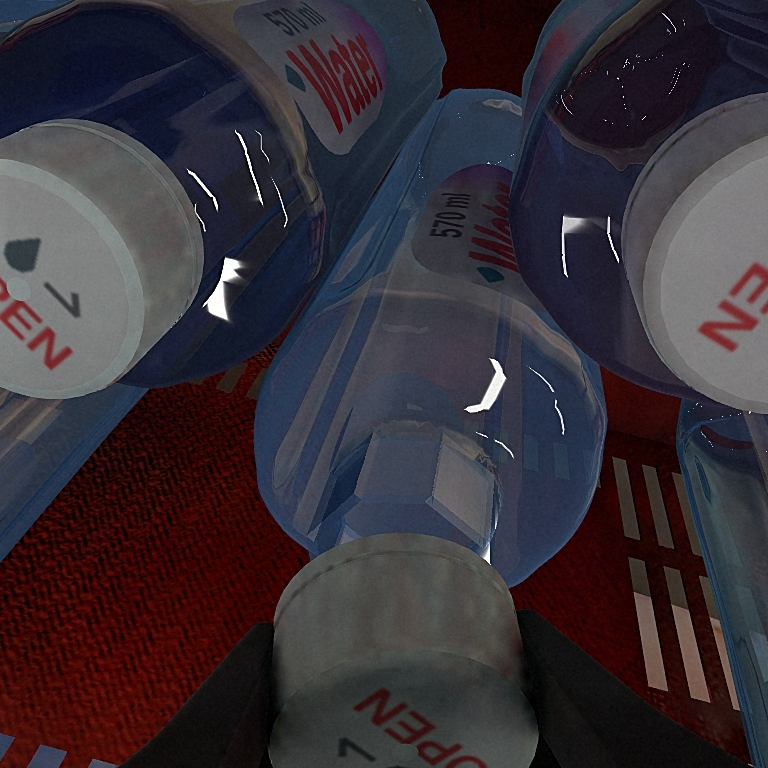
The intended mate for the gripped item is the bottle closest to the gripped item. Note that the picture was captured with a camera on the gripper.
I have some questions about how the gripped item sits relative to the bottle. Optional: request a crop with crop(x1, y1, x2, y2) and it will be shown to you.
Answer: crop(190, 368, 590, 768)
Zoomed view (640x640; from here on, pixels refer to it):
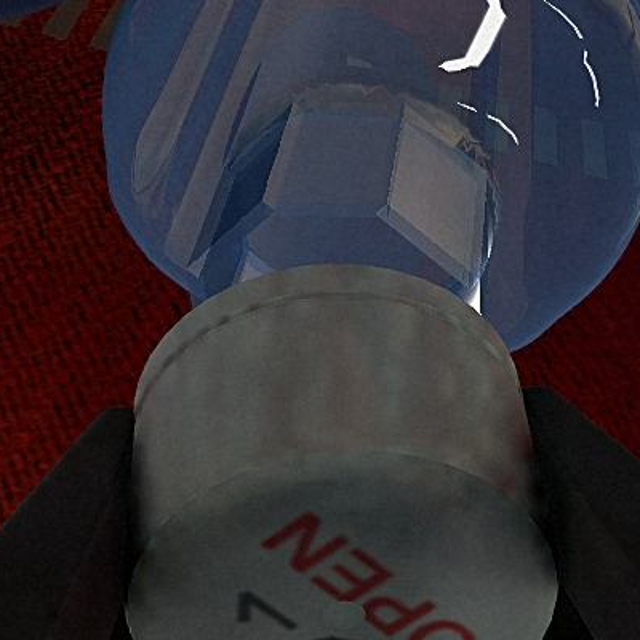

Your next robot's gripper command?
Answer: Swing the gripped item's tail end 12 deg left, pivoting on its leading end. Shift the gripped item 1 mm left and 5 mm toward the camera. Then guide it straight on.

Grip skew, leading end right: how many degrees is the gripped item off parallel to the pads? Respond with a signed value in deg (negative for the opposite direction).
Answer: -1
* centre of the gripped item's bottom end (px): [327, 412]
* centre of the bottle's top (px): [334, 321]
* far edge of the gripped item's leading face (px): [300, 546]
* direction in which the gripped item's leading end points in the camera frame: [-0.05, -0.48, 0.88]
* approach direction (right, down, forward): [0.15, -0.47, 0.87]
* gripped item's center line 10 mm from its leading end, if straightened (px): [309, 506]
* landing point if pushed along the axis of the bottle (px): [337, 365]
